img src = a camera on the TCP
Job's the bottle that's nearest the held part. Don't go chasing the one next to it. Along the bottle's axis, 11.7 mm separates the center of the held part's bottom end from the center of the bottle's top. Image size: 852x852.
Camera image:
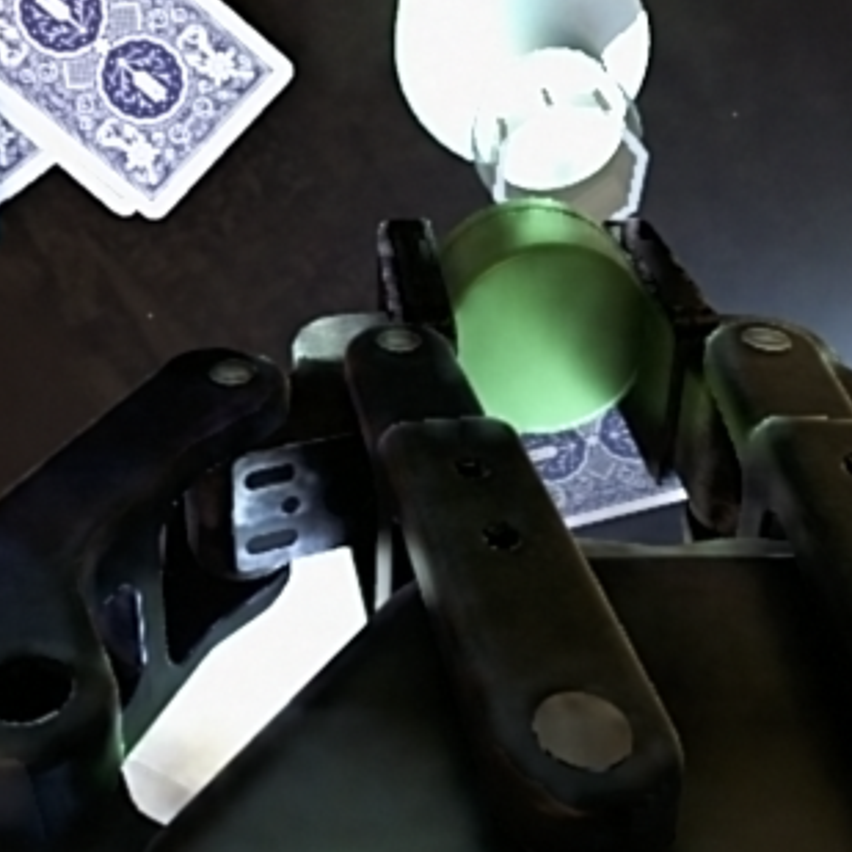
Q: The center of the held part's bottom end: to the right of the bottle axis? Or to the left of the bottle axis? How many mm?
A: 10.7 mm left
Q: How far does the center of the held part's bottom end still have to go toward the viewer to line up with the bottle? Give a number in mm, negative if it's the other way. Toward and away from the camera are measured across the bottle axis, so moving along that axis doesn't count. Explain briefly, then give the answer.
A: Leading end at (523, 289), bottle at (569, 175)
Gap along the axis ≈ 11.7 mm
Pushed straight on, it lands at (514, 253)
Its miss has a component of 59.3 px away from the viewer
Scale that way ≈ 6.22 px/mm
Offset = 59.3 / 6.22 = 9.5 mm
=> 9.5
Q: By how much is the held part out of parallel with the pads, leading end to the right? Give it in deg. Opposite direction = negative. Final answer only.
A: 0
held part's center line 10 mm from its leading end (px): (536, 322)
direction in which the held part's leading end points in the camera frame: [0.00, -0.37, 0.93]
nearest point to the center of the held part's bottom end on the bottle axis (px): (581, 208)
